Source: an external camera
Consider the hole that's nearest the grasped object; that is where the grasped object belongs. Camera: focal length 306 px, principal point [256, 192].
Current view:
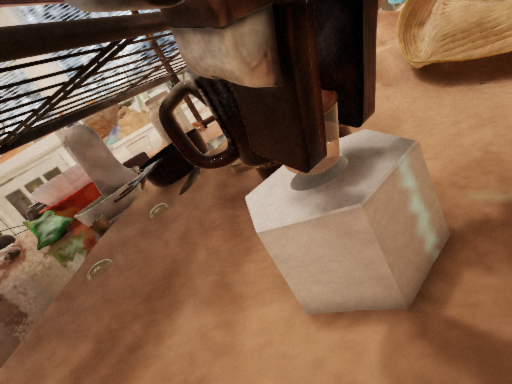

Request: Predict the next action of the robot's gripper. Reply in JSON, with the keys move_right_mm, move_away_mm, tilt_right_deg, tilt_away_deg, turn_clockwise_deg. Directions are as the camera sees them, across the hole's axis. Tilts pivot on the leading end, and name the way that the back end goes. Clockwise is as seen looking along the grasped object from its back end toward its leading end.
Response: {"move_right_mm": 0.0, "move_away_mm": 0.0, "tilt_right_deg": -13, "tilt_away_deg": 18, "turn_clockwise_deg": 0}
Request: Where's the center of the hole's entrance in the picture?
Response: [318, 172]
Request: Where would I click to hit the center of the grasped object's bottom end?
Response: [310, 157]
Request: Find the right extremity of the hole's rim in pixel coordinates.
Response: [347, 158]
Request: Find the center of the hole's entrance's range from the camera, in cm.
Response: 10.0 cm
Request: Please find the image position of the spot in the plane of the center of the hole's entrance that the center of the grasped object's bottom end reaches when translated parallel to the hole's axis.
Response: [318, 172]
